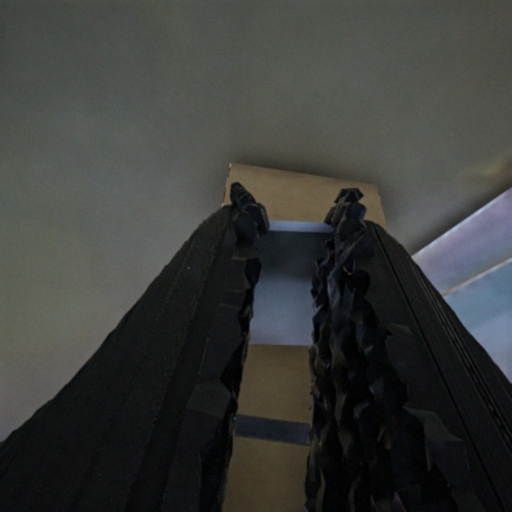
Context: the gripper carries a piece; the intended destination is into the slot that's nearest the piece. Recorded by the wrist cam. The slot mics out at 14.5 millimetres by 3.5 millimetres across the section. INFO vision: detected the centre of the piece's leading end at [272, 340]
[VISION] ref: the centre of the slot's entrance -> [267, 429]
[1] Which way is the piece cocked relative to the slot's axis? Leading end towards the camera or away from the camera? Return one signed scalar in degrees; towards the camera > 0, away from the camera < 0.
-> -20
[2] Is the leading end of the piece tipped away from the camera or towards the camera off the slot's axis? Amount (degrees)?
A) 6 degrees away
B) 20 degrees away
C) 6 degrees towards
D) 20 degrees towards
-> B
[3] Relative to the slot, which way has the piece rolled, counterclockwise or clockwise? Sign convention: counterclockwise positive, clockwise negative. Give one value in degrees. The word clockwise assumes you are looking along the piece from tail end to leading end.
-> 5
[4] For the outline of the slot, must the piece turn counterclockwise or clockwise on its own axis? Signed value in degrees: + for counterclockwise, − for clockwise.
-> -5
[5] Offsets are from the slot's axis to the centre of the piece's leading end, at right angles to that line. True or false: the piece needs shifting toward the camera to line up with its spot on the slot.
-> True
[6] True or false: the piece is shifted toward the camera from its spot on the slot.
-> False
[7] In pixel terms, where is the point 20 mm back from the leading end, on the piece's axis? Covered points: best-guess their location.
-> [286, 277]
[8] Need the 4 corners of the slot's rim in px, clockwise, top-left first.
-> [225, 414], [310, 425], [311, 444], [223, 432]
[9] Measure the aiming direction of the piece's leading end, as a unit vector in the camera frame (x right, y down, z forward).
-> [-0.06, 0.53, 0.85]
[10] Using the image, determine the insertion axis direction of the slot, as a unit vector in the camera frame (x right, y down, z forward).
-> [-0.14, 0.78, 0.62]
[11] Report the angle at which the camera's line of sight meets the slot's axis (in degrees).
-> 35
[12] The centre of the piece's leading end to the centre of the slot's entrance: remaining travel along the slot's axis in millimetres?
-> 15.0 mm
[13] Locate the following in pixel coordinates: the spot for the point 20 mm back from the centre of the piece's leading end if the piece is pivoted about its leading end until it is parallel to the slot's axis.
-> [296, 239]
